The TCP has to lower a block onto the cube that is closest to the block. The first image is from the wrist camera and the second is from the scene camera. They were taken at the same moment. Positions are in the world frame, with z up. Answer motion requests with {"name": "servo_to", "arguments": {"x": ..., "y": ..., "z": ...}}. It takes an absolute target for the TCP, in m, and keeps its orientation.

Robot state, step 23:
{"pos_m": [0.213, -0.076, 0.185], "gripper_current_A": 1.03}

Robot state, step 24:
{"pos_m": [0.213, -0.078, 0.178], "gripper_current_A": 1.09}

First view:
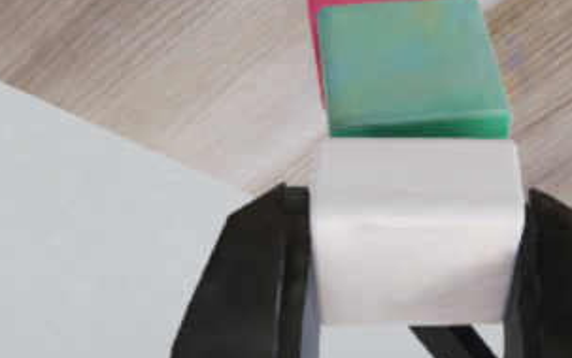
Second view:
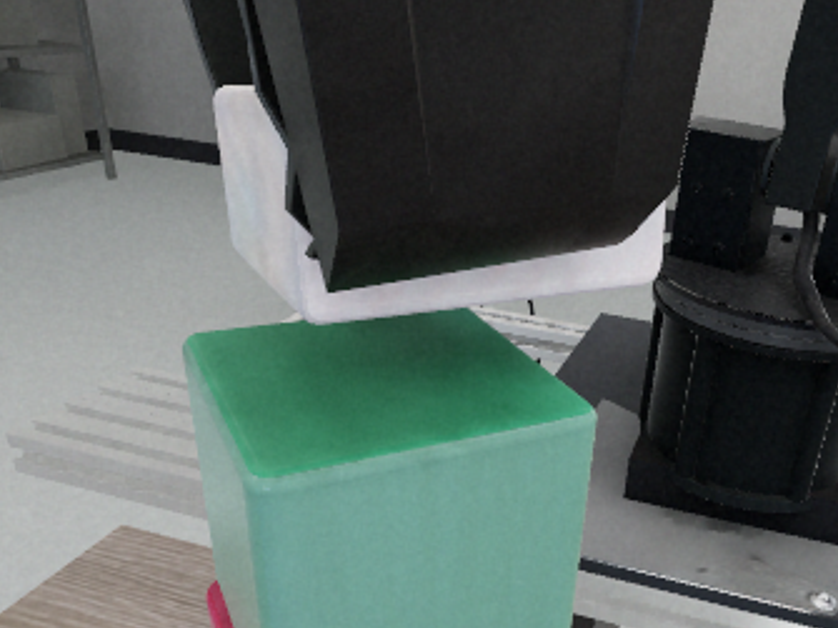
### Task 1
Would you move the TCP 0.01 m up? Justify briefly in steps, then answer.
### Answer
Now at [0.213, -0.078, 0.178]
Move by [0.000, 0.000, 0.010]
x: 0.213 + 0.000 = 0.213
y: -0.078 + 0.000 = -0.078
z: 0.178 + 0.010 = 0.188
So: {"name": "servo_to", "arguments": {"x": 0.213, "y": -0.078, "z": 0.188}}

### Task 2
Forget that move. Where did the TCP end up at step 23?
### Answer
[0.213, -0.076, 0.185]
